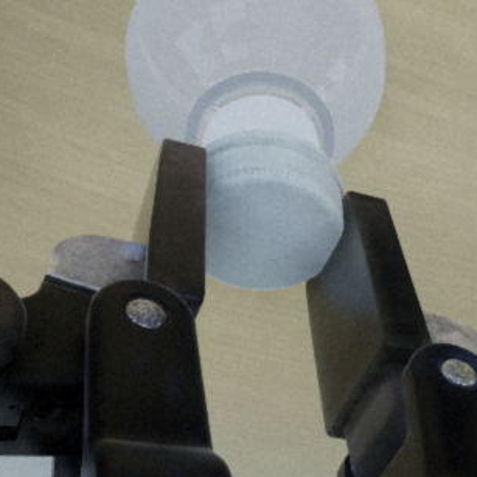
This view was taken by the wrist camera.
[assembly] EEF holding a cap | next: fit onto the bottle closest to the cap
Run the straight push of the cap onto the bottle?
No. Tilt the cap's back end 2° to the right and 6° nearer to the camera, pivoting on its leading end. Then guide it straight on.
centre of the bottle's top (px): (261, 171)
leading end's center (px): (261, 193)
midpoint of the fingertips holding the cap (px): (259, 215)
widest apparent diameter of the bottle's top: 122 px
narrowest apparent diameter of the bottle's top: 100 px
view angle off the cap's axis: 41°
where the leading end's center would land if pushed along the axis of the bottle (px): (260, 170)
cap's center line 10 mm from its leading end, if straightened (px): (263, 227)
